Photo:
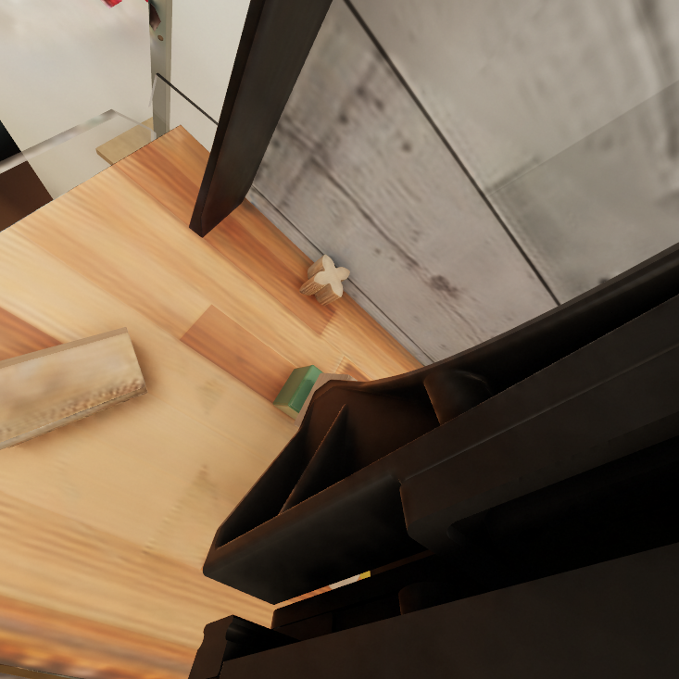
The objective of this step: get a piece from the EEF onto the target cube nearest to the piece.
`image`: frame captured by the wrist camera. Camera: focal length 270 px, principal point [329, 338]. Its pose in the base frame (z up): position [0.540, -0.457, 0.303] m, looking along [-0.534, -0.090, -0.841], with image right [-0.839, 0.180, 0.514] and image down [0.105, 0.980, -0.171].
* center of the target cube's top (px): [318, 396]
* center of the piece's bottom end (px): [328, 410]
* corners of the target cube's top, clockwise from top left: [312, 363], [345, 388], [324, 430], [287, 405]
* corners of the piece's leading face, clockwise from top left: [320, 372], [360, 398], [337, 448], [292, 424]
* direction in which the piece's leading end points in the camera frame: [-0.47, 0.08, 0.88]
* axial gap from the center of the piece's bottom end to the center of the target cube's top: 21 mm
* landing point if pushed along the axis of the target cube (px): [310, 408]

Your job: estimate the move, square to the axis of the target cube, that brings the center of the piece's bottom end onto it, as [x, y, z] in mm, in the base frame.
[-6.5, -5.7, 0.0]

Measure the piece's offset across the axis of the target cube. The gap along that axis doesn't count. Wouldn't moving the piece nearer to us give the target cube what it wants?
No

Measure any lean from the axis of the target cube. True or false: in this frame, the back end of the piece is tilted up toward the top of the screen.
False

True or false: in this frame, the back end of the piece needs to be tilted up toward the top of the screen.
True

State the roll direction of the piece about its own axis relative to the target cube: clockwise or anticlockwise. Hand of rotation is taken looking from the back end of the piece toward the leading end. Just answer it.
anticlockwise

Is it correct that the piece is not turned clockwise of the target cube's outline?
Yes

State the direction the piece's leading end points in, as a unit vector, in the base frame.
[-0.07, -0.08, -0.99]

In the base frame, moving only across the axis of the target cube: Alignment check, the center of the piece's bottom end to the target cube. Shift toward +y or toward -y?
-y

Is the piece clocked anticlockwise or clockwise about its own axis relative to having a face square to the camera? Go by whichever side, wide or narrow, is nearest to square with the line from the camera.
clockwise
